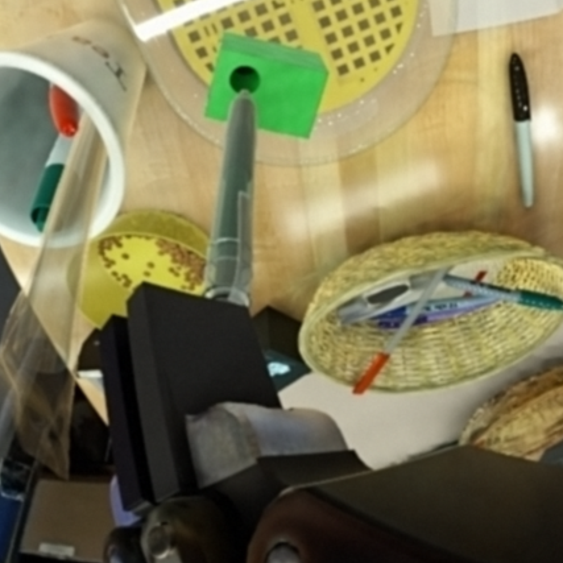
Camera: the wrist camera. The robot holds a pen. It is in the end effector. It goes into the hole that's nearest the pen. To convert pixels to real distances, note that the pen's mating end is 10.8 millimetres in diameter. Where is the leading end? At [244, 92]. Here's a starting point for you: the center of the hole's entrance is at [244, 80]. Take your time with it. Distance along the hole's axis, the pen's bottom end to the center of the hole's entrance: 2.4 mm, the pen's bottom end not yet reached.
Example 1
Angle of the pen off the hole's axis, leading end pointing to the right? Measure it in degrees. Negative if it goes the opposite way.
2
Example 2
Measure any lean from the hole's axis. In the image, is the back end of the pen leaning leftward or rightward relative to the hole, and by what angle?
Leftward, 2°
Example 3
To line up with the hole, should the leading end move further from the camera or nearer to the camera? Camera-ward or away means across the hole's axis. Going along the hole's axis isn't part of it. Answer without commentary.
Nearer
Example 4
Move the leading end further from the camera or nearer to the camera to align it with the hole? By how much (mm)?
Nearer, 4.5 mm
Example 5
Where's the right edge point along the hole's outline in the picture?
[260, 80]
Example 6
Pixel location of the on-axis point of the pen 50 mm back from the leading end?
[239, 147]
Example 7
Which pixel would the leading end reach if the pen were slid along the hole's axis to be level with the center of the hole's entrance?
[244, 90]
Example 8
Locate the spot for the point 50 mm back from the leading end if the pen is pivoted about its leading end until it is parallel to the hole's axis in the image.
[244, 146]
